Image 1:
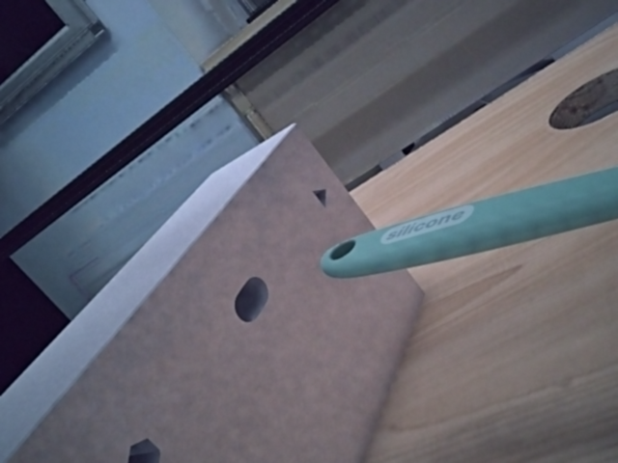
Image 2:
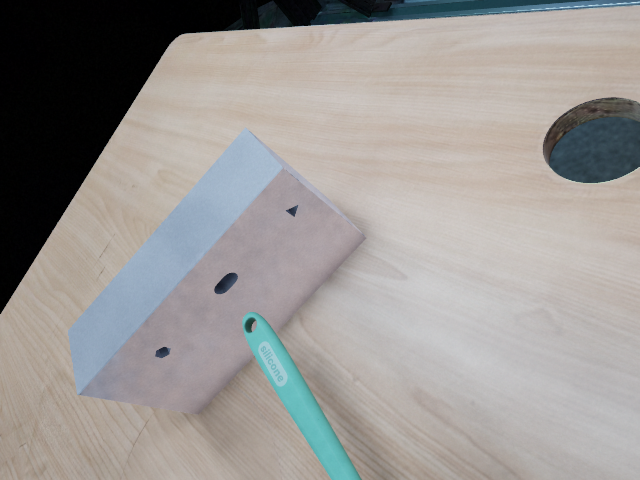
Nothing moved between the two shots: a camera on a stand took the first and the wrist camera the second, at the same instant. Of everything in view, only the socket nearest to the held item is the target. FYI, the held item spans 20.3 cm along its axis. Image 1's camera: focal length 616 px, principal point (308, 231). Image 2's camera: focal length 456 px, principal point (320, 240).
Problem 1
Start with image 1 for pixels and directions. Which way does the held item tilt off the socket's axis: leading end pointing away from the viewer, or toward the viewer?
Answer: toward

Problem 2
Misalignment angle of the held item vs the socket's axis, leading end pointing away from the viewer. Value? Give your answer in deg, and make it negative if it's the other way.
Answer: -2

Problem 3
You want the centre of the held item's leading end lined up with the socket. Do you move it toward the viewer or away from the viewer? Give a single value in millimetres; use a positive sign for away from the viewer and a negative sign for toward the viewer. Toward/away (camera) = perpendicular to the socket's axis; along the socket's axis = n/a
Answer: -2
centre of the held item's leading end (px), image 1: (324, 264)
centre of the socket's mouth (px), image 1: (252, 299)
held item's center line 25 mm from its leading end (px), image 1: (405, 244)
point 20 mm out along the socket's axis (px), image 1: (299, 281)
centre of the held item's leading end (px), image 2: (247, 314)
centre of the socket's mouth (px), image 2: (226, 283)
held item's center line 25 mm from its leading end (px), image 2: (269, 352)
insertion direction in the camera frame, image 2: [-0.48, -0.56, 0.68]
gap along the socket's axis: 29 mm
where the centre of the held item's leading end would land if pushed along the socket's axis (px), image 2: (228, 279)
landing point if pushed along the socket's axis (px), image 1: (253, 291)
